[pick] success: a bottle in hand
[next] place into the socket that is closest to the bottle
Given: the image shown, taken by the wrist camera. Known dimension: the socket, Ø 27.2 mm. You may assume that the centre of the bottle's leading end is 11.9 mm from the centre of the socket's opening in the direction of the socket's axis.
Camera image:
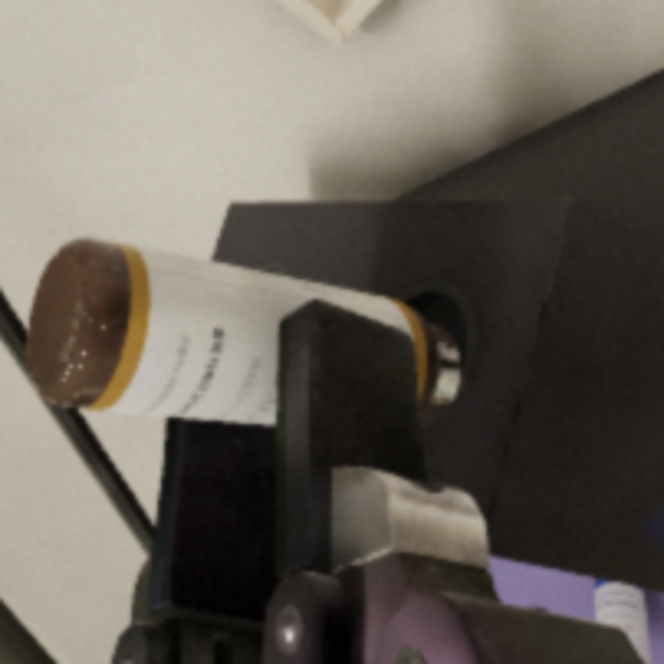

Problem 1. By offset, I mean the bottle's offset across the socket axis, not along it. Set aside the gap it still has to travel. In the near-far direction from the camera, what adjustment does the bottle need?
Move it farther from the camera.
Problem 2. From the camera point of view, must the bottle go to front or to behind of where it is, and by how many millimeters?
To behind, 17 mm
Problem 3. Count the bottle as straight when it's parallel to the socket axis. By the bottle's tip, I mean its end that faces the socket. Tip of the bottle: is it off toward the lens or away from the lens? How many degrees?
Away from the lens, 5°
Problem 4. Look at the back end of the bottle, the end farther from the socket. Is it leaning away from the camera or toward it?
Toward it
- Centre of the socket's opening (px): (419,352)
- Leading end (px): (423,371)
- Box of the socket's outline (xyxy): [377, 290, 466, 416]
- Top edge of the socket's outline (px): (439,291)
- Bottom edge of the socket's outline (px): (399,414)
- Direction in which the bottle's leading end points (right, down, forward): [0.79, 0.20, 0.58]
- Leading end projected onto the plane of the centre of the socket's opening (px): (468,387)
